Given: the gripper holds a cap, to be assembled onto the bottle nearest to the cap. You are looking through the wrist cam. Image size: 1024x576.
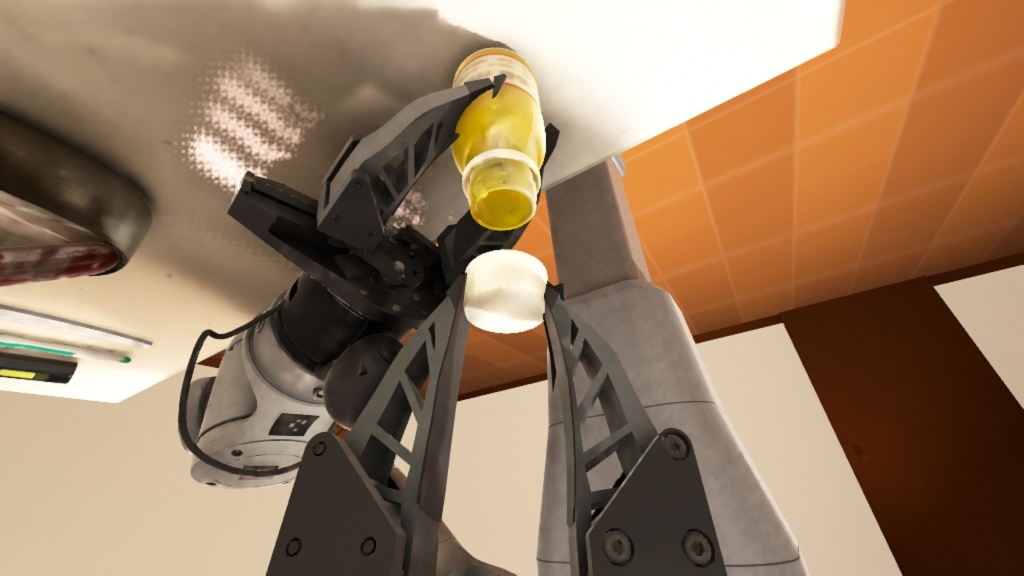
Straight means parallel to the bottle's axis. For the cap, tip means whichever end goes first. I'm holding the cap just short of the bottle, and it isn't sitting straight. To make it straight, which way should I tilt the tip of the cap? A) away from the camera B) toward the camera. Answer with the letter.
B

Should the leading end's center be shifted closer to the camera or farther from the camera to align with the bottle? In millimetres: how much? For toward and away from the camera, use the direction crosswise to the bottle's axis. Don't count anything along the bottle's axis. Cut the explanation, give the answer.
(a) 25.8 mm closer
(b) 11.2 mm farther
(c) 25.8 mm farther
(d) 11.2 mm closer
d

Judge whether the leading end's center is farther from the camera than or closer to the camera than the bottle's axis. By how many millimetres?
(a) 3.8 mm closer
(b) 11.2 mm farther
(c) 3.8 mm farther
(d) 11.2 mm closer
b

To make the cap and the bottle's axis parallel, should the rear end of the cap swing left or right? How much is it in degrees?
right, 4°

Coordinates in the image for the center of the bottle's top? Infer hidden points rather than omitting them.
(501, 210)

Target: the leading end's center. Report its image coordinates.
(506, 276)

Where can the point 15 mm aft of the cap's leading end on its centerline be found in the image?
(505, 309)

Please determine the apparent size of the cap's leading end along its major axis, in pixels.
82 px

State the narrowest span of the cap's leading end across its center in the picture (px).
51 px

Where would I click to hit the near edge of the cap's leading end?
(504, 248)

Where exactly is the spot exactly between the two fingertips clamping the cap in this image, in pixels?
(505, 275)

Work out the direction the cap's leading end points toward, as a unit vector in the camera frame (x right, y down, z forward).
[0.00, -0.80, 0.59]

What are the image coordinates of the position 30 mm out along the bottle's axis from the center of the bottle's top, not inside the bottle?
(506, 275)

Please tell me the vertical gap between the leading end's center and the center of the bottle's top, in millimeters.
23.7 mm

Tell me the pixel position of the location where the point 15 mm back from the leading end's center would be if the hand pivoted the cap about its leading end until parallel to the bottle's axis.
(508, 311)

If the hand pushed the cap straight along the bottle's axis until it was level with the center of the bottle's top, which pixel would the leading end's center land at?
(502, 228)

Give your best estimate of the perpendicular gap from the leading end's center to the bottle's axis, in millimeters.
11.2 mm
